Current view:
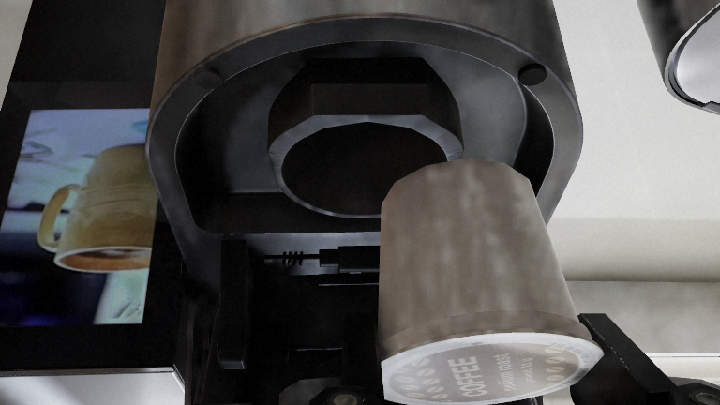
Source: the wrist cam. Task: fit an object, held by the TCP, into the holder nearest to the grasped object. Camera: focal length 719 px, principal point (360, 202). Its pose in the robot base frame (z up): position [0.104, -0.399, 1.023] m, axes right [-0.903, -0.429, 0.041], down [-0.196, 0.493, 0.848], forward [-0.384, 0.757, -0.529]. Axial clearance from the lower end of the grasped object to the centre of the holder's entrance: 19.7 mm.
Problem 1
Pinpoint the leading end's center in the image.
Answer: (456, 198)
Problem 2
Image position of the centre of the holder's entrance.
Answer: (365, 171)
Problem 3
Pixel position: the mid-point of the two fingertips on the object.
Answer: (469, 350)
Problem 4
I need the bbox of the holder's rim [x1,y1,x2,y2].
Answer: [282, 120, 447, 213]
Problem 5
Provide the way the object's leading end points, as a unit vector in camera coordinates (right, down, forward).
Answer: [-0.07, -0.86, 0.50]
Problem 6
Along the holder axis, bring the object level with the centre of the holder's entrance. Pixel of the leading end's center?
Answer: (447, 134)
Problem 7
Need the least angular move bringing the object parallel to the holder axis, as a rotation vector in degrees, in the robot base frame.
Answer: [1, 2, 0]
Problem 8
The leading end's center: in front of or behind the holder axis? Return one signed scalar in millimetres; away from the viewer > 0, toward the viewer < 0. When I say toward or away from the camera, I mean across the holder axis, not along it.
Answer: -13.4
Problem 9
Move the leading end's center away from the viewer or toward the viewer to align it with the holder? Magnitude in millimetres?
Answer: 13.4 mm away
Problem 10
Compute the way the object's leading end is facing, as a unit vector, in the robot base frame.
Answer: [0.04, -0.01, -1.00]
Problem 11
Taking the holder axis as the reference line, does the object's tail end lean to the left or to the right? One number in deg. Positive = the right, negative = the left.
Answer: 1
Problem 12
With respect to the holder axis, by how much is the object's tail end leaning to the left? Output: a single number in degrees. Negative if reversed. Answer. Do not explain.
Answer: -1
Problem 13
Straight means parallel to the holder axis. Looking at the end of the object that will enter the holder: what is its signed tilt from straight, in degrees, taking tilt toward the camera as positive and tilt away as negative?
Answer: 2°
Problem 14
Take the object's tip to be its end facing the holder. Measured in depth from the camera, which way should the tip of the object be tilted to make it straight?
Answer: Away from the camera
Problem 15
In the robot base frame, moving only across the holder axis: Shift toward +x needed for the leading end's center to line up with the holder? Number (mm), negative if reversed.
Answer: 12.6
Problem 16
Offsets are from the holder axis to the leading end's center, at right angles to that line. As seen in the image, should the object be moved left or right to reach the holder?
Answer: Left
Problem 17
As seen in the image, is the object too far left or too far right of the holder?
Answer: Too far right
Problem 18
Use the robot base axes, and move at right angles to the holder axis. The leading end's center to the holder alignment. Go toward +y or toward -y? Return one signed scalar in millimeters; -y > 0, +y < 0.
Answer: -23.5
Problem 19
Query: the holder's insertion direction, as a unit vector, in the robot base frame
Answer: [0.00, 0.00, -1.00]
